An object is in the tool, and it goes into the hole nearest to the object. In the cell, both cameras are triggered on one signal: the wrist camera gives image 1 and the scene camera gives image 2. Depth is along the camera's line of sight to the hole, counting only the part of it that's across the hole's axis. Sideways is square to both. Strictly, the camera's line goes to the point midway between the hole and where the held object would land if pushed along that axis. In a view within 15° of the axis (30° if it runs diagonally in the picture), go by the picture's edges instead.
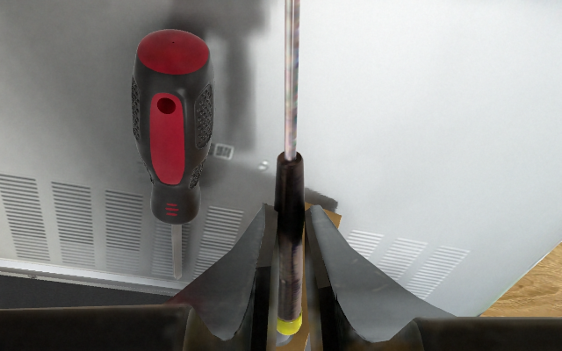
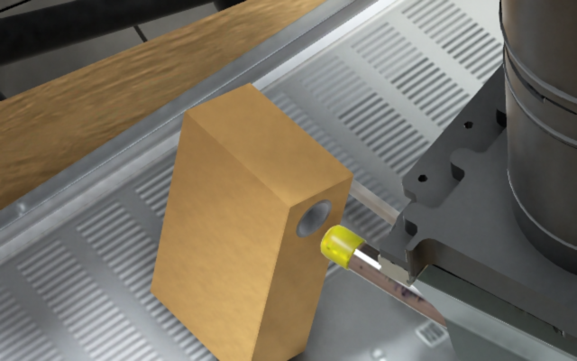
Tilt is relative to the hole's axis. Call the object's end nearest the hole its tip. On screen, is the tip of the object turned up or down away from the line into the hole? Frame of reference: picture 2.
down
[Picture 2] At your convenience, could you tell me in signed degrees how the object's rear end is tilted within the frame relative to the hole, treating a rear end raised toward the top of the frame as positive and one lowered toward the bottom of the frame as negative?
+10°
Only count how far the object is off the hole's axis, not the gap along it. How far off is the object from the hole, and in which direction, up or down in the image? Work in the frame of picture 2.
1.3 mm down
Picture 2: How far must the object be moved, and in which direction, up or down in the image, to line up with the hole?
1.3 mm up
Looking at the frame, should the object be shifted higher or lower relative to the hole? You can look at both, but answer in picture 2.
Higher
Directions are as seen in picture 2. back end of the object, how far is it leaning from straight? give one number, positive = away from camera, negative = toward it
+7°
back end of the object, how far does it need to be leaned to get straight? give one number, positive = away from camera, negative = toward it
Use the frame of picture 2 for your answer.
-7°
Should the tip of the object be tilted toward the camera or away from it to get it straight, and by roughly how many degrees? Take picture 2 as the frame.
Away from the camera, 7°
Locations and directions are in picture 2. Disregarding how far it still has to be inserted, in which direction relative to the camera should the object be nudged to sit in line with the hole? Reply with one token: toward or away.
away
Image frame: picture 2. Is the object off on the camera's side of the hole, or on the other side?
the camera's side
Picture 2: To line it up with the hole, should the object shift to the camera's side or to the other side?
the other side
